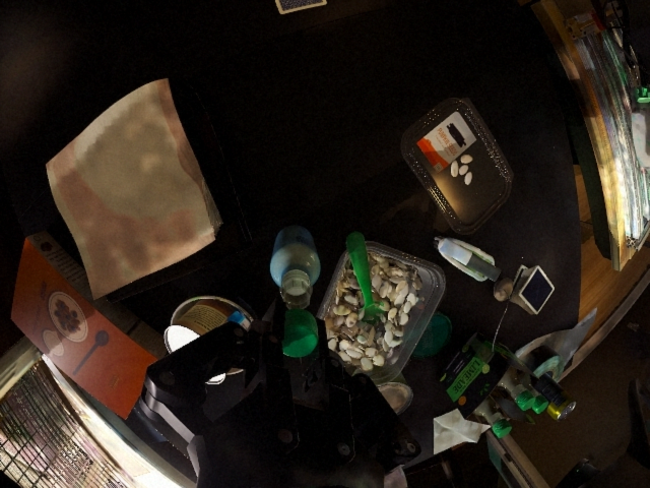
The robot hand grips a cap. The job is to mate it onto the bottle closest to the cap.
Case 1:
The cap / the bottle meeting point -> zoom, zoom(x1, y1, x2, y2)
zoom(240, 240, 350, 350)
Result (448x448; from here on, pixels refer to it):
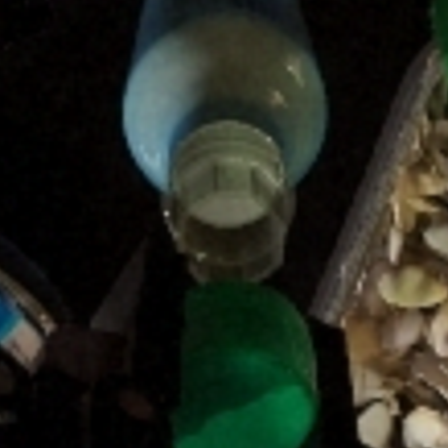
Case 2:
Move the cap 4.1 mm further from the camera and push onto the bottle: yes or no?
No. That move goes the wrong way. Swing the cap's back end 5 degrees nearer to the camera, pivoting on its leading end. Shift the cap 4.1 mm nearer to the camera. Then push it straight on.
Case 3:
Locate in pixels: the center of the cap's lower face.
(229, 345)
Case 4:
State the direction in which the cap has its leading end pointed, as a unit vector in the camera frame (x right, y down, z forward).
[-0.11, -0.33, 0.94]
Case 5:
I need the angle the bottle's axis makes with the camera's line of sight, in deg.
26
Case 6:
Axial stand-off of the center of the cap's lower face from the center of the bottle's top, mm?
29.4 mm
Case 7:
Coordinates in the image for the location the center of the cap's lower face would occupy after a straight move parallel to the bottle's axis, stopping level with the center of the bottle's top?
(226, 261)
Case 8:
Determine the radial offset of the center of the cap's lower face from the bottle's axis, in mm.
4.2
